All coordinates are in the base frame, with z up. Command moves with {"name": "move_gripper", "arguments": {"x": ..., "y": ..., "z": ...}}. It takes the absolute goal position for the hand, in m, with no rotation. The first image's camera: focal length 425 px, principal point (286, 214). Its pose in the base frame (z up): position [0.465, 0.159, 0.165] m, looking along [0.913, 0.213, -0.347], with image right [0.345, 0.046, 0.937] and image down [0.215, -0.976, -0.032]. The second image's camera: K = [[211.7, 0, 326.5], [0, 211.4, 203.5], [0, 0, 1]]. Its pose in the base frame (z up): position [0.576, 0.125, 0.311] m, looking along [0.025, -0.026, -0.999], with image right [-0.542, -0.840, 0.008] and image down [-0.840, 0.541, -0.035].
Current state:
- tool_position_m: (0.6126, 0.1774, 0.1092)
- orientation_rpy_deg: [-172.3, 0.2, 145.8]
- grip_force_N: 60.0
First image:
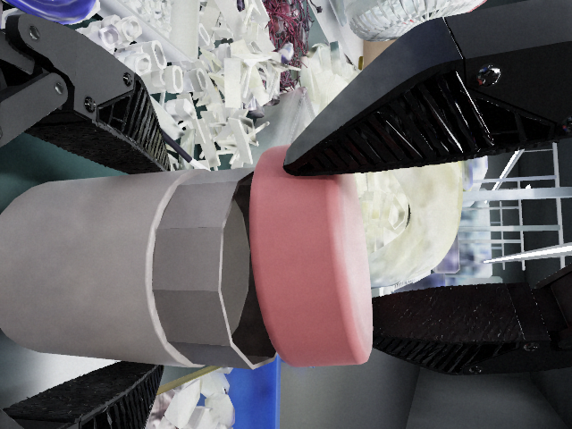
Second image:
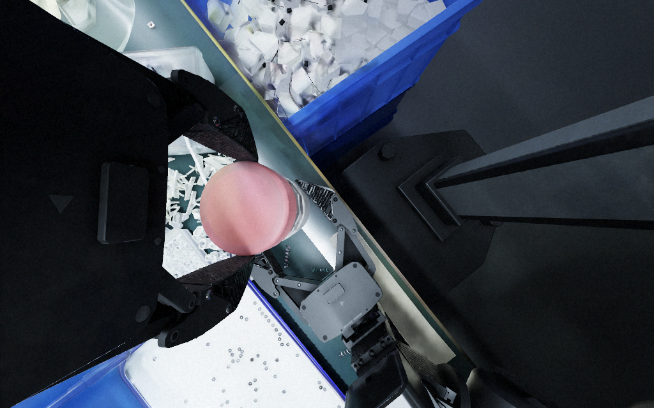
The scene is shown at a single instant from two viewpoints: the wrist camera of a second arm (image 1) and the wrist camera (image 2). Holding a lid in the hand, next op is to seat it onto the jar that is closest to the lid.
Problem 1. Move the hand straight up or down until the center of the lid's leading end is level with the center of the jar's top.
{"name": "move_gripper", "arguments": {"x": 0.6126, "y": 0.1774, "z": 0.1027}}
